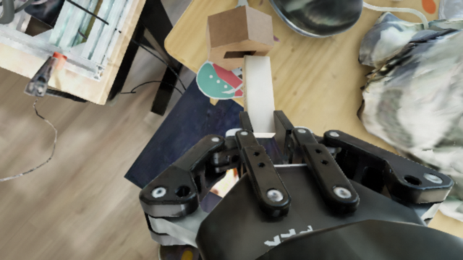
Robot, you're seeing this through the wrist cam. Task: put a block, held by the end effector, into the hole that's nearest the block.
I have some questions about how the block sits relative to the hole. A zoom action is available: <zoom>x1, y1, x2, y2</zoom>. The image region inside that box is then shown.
<zoom>210, 20, 340, 150</zoom>
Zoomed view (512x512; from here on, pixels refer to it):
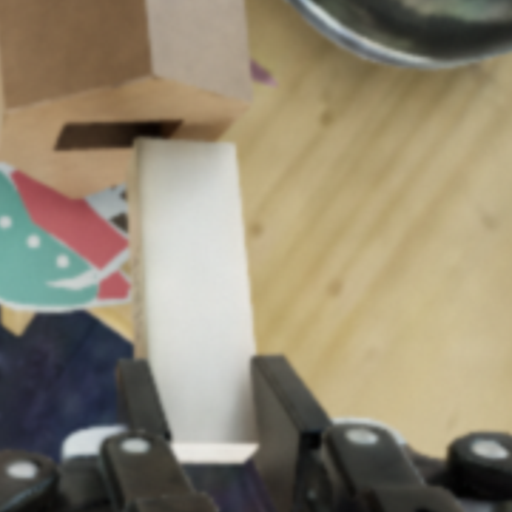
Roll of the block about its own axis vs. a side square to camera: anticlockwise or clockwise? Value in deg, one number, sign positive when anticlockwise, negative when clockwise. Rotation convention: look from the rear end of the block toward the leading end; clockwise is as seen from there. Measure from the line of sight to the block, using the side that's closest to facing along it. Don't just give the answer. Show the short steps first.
Across its leading end, its midline runs from (130, 155) to (226, 161)
Square to the camera, that would run from (129, 164) to (229, 152)
So it's rolled about 16° clockwise
Answer: -16
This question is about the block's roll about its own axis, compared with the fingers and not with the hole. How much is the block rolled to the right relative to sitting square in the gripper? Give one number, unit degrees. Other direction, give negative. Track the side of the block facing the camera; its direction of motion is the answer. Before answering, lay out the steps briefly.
Across its leading end, its midline runs from (130, 155) to (226, 161)
Square in the fingers, that would run from (129, 158) to (228, 158)
So it's rolled about 6° to the right
Answer: 6
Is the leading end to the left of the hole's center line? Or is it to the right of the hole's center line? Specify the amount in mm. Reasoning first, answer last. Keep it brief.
Leading end at (178, 158), hole at (116, 135)
Gap along the axis ≈ 6.0 mm
Pushed straight in, it lands at (176, 133)
Its miss has a component of 60.0 px to the right
Scale that way ≈ 4.17 px/mm
Offset = 60.0 / 4.17 = 14.4 mm
Answer: right, 14.4 mm
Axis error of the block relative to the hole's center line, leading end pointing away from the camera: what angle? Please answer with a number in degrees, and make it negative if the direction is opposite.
20
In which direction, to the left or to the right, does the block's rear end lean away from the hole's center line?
left
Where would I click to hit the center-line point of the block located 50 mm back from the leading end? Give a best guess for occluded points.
(192, 346)
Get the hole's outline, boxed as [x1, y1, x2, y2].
[52, 119, 185, 151]
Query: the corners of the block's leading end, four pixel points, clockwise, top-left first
(135, 135), (235, 142), (218, 179), (124, 173)
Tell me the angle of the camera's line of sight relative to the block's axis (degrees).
53°
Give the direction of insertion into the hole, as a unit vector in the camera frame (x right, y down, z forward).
[-0.10, -0.99, -0.03]
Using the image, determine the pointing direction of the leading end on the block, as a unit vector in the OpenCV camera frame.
[-0.02, -0.95, 0.31]
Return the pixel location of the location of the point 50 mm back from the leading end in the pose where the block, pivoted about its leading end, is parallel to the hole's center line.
(198, 363)
